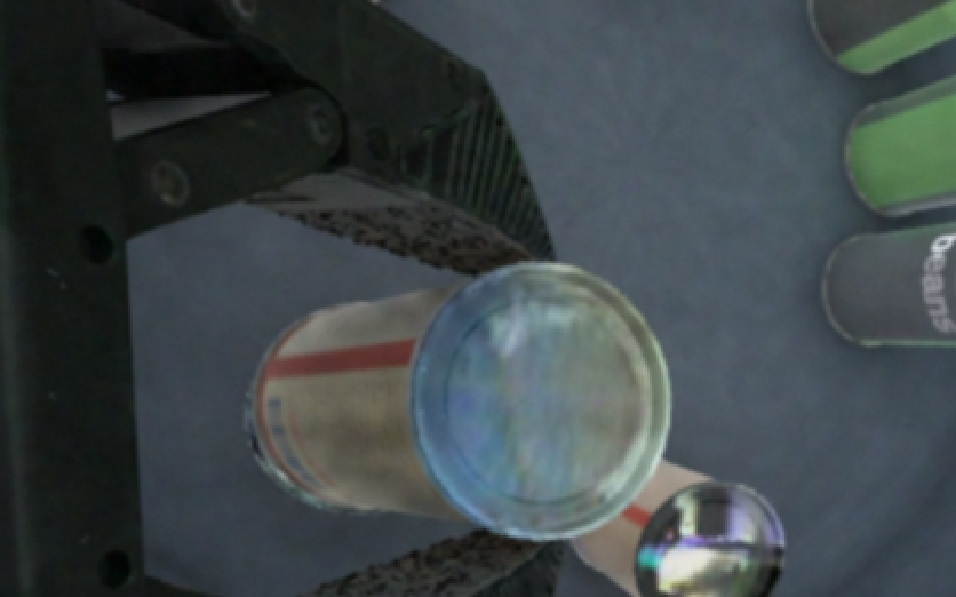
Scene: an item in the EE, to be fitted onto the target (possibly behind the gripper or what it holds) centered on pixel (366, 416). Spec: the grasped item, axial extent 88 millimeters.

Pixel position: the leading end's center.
(371, 406)
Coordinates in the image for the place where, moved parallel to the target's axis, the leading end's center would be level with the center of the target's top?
(368, 403)
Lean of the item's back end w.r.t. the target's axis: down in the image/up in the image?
Up
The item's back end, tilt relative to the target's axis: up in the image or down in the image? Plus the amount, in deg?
Up, 4°
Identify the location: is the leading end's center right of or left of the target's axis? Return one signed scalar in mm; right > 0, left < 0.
0.7
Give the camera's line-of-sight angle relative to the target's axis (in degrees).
6°
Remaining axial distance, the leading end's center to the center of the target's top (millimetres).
Unclear from nearly end-on: probably 1 to 28 mm. A side view would settle it.
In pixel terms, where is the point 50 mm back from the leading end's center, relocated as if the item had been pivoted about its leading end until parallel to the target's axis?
(389, 424)
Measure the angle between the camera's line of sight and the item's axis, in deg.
20°
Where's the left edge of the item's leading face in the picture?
(250, 411)
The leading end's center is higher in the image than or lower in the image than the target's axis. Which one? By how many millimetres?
Higher, 3.3 mm
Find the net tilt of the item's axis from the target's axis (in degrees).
17°
